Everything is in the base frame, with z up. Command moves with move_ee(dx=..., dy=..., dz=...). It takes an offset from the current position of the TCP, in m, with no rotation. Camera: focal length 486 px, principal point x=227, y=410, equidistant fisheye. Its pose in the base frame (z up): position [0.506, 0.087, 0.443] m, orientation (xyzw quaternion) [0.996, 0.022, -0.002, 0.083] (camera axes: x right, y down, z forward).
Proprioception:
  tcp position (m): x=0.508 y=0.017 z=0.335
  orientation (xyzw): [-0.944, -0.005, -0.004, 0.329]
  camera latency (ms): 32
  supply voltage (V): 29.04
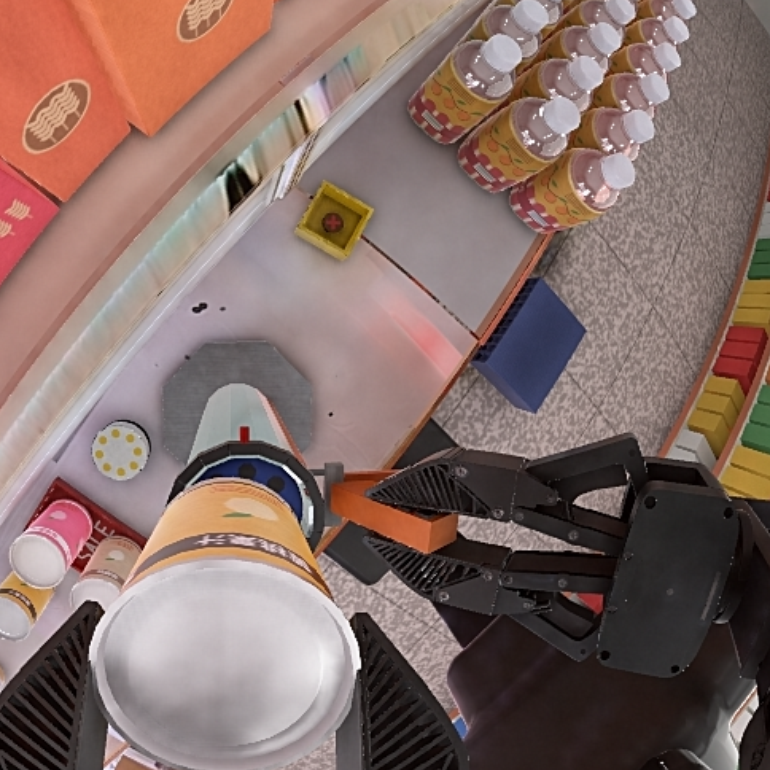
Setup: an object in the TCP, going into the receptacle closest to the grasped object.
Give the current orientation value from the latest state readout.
[-0.944, -0.005, -0.004, 0.329]
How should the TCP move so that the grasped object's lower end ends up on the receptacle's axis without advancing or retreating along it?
move_ee(dx=0.008, dy=-0.004, dz=0.000)
